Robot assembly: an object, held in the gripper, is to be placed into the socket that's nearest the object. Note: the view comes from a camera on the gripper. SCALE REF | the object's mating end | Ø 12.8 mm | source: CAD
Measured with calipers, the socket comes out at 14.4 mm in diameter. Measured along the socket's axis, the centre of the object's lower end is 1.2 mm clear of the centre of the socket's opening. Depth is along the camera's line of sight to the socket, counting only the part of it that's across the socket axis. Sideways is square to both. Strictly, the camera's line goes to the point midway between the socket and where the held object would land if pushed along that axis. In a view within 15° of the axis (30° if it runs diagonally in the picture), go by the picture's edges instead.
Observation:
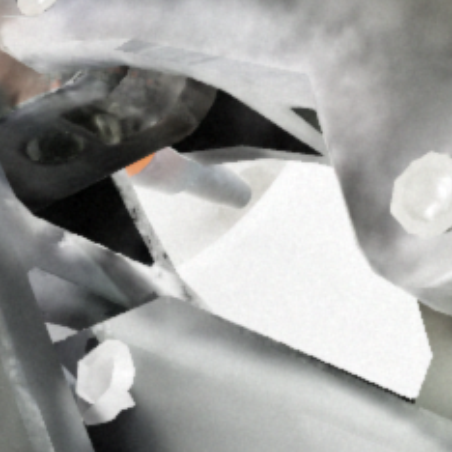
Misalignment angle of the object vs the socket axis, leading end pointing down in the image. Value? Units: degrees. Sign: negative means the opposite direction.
-3
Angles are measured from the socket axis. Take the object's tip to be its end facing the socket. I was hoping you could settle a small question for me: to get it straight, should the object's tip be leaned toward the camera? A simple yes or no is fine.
Yes
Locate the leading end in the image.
x=246, y=198
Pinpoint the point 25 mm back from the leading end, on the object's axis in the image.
x=167, y=159
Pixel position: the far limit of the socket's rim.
x=225, y=186
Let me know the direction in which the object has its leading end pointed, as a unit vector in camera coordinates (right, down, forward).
[0.46, 0.32, 0.83]
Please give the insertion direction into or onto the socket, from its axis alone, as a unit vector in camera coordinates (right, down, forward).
[0.49, 0.40, 0.78]
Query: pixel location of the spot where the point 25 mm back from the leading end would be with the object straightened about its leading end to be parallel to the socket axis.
x=164, y=147
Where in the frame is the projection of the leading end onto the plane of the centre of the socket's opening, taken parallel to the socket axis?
x=250, y=200
